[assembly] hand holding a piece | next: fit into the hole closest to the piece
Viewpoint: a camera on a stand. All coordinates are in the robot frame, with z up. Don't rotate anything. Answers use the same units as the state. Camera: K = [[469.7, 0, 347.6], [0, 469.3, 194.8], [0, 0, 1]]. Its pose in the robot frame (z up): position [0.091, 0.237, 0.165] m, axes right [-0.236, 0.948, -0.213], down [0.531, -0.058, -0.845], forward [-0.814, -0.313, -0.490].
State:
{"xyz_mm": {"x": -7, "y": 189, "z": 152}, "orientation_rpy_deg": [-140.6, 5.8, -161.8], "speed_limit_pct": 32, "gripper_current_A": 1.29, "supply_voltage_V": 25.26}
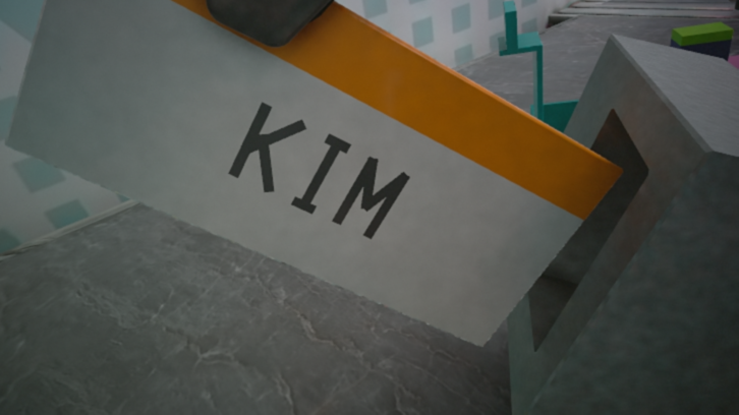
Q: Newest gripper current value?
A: 1.29 A
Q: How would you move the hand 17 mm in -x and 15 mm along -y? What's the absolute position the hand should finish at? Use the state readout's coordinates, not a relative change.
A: {"x": -24, "y": 174, "z": 152}
